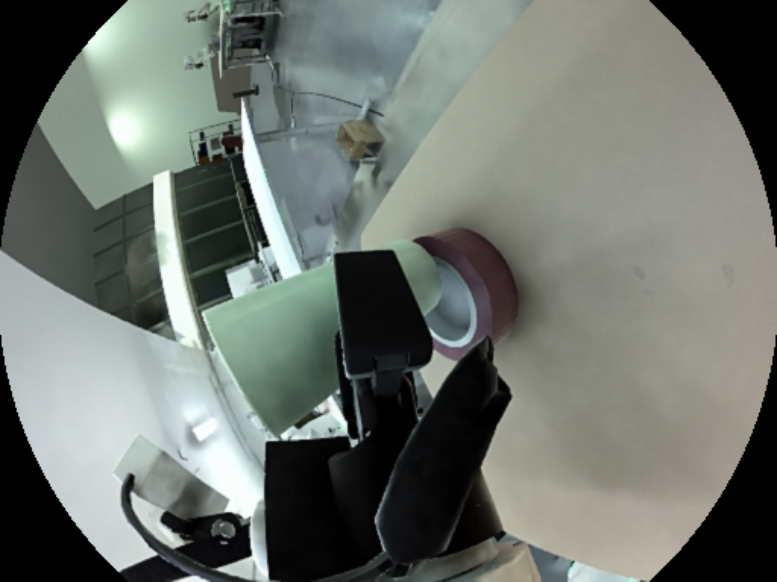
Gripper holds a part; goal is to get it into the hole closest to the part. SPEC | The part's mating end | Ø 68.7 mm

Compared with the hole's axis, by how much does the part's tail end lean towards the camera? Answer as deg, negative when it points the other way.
8
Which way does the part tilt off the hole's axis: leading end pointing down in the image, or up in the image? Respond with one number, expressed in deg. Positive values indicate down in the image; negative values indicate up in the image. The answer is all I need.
-6
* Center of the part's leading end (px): [412, 275]
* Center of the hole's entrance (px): [438, 303]
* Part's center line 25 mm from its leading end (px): [391, 287]
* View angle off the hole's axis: 55 degrees
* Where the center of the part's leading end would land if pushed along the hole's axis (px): [420, 272]
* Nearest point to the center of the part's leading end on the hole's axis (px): [430, 307]
